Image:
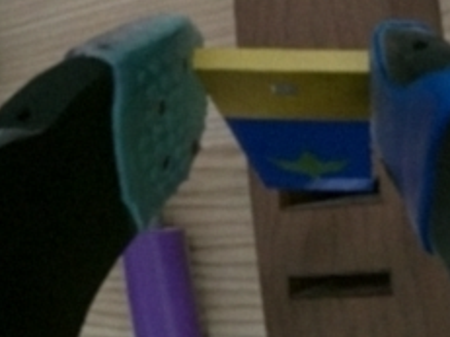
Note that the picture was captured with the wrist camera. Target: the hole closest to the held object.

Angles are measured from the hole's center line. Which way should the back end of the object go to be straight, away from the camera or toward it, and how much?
Away from the camera, 22 degrees.

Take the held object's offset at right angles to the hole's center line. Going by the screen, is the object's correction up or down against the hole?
The correction is down on the screen.

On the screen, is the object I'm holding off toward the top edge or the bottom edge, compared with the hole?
top

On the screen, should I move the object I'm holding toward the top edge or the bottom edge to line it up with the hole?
bottom

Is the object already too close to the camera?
Yes

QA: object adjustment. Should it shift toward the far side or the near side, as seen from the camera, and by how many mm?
Far side, 4 mm

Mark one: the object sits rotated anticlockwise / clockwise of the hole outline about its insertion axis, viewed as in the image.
clockwise

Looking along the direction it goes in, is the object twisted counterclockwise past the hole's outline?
No.

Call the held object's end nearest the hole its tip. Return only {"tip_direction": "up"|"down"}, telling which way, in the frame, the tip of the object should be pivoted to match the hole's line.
{"tip_direction": "up"}
